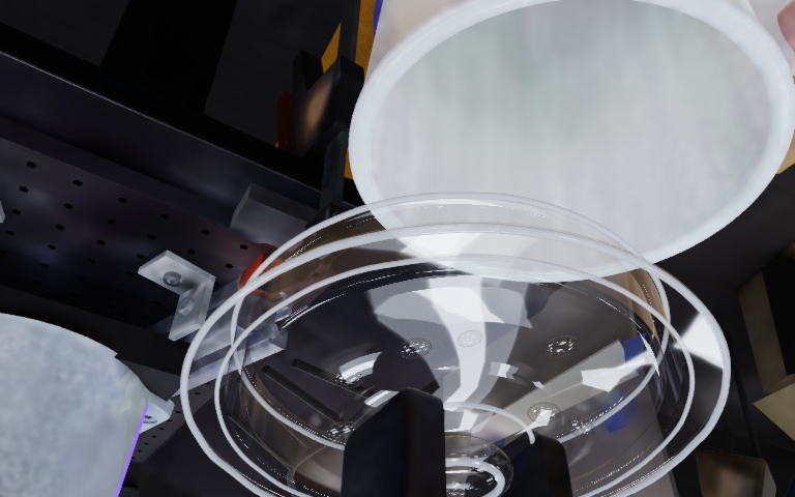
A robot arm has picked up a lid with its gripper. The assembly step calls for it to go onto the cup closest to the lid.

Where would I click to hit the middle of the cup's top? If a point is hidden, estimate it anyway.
(561, 167)
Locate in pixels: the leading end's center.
(447, 353)
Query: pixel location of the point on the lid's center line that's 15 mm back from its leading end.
(451, 421)
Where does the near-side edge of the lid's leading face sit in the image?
(420, 191)
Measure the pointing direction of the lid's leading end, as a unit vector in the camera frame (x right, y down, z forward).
[0.00, -0.71, 0.71]
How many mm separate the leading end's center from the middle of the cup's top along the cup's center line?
39 mm
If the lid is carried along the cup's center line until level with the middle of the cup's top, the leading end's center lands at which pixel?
(449, 197)
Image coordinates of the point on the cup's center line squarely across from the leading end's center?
(578, 329)
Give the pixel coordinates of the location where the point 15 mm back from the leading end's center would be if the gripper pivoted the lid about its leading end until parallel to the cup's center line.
(446, 427)
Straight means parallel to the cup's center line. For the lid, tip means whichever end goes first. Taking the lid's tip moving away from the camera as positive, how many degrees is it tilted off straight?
9°
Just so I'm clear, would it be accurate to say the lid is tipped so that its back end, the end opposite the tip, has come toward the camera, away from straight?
Yes
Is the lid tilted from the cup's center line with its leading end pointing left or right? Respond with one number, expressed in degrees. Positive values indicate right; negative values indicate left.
-4
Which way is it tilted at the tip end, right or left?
left
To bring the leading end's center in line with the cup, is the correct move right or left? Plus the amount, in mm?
24 mm right
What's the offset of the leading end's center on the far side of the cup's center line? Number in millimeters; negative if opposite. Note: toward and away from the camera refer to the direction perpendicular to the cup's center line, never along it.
+8
